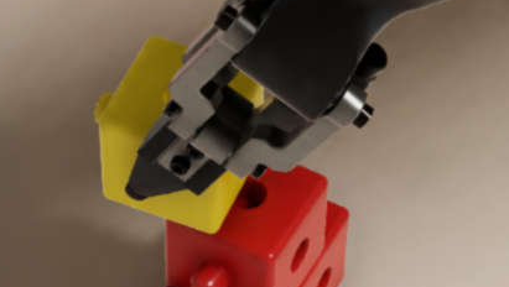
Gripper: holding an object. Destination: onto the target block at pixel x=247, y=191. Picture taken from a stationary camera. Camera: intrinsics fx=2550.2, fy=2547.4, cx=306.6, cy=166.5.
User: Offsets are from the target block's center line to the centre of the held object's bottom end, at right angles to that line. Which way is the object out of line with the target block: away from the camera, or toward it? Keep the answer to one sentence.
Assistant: It is out of line away from the camera.
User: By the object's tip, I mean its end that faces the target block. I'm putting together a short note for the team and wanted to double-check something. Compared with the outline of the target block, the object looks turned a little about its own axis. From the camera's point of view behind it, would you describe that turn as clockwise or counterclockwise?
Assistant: Counterclockwise
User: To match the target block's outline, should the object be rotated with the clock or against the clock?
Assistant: with
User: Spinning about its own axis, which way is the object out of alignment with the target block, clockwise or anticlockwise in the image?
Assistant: It's out anticlockwise.
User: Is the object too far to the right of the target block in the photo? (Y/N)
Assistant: N
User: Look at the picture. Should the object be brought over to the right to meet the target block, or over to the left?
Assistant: right
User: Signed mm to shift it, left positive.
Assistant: -18.0 mm
